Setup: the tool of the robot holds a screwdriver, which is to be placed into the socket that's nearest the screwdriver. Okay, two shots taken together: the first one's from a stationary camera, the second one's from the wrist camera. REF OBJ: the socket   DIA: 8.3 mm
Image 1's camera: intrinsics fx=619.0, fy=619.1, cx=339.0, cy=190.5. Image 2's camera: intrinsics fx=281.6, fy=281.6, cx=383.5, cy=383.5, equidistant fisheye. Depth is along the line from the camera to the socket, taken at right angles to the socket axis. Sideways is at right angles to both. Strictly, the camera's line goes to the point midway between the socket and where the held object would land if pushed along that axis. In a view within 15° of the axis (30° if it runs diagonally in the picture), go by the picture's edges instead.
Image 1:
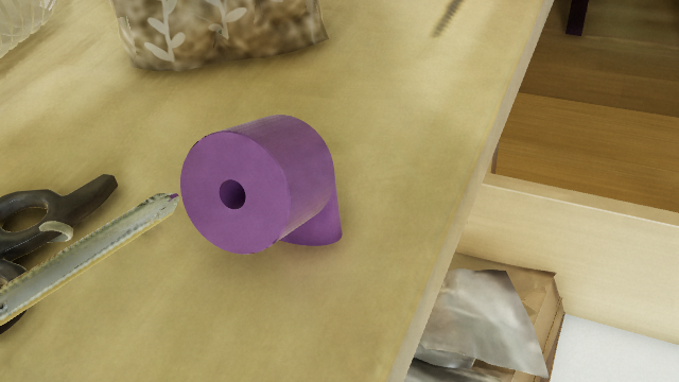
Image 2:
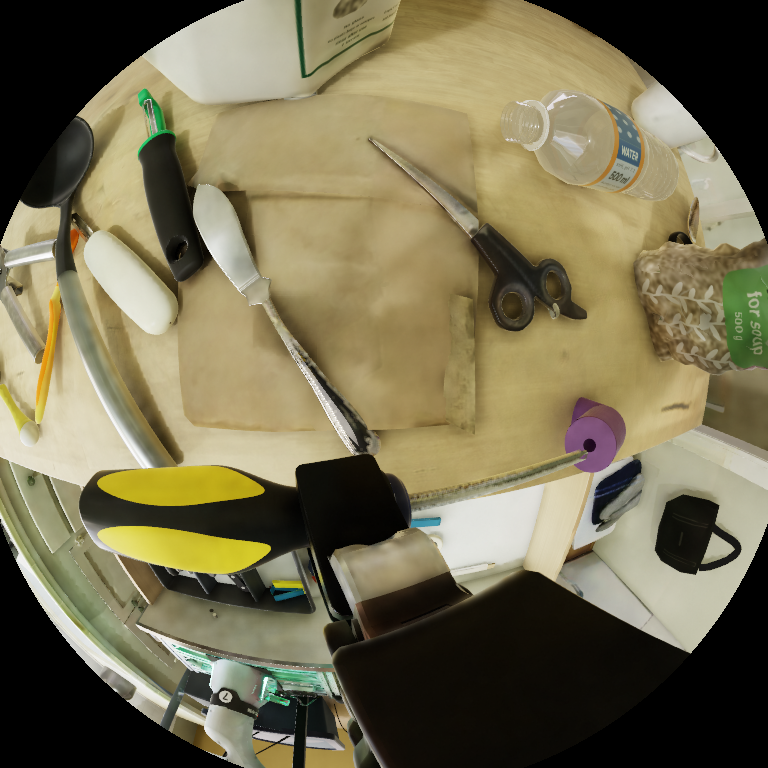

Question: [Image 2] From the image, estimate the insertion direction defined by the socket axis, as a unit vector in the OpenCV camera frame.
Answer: [0.85, -0.15, 0.51]
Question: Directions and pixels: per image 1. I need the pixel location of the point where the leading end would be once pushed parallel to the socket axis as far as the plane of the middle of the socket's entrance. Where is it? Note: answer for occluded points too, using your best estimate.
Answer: (221, 177)
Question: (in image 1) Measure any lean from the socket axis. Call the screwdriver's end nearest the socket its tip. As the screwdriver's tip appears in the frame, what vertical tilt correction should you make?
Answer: Tip tilted down
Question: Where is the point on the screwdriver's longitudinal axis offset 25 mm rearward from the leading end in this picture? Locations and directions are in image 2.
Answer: (560, 462)
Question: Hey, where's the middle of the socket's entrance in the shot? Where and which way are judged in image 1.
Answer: (232, 194)
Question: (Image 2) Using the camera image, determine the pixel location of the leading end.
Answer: (586, 452)
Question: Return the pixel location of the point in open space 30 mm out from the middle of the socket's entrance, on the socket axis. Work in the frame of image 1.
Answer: (159, 229)
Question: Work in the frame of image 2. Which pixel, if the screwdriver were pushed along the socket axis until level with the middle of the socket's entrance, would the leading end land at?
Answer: (596, 441)
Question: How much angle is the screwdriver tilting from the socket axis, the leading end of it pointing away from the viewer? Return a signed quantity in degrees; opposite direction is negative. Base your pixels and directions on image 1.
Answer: -12
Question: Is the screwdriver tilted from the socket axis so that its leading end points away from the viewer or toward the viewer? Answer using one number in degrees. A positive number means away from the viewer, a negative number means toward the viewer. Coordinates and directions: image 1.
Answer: -12
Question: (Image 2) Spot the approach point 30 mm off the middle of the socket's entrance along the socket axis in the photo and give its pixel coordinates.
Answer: (571, 464)
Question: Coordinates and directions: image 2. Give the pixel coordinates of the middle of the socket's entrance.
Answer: (589, 445)
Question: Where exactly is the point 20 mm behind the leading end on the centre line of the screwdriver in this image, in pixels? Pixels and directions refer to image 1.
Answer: (111, 236)
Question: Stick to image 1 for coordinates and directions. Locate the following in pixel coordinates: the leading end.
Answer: (176, 196)
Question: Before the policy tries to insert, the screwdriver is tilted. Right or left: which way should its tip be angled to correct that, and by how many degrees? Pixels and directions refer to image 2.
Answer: Left, 13 degrees
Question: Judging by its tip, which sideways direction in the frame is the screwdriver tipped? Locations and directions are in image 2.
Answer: Right
